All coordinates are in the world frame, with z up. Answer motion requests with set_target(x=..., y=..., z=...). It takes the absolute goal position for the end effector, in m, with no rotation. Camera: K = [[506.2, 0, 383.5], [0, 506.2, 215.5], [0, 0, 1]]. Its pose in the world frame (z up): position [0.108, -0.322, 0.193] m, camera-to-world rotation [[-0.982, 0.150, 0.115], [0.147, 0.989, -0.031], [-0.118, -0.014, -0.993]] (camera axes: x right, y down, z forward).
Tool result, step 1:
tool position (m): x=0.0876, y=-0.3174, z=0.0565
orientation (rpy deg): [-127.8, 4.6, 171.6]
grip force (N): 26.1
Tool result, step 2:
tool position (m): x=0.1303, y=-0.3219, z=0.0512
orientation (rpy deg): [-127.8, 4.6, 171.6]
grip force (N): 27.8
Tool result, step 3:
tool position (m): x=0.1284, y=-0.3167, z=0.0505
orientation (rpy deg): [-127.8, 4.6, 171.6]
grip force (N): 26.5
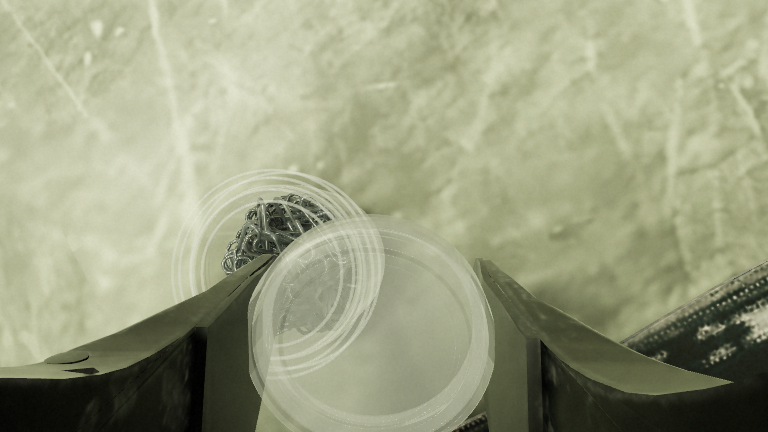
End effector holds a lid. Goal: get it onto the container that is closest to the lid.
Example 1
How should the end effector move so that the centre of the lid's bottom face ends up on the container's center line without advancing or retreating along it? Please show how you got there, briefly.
Now at x=0.1284, y=-0.3167, z=0.0505
Move by x=0.0282, y=-0.0163, z=0.0000
x: 0.1284 + 0.0282 = 0.1566
y: -0.3167 - 0.0163 = -0.3330
z: 0.0505 + 0.0000 = 0.0505
Answer: set_target(x=0.1566, y=-0.3330, z=0.0505)
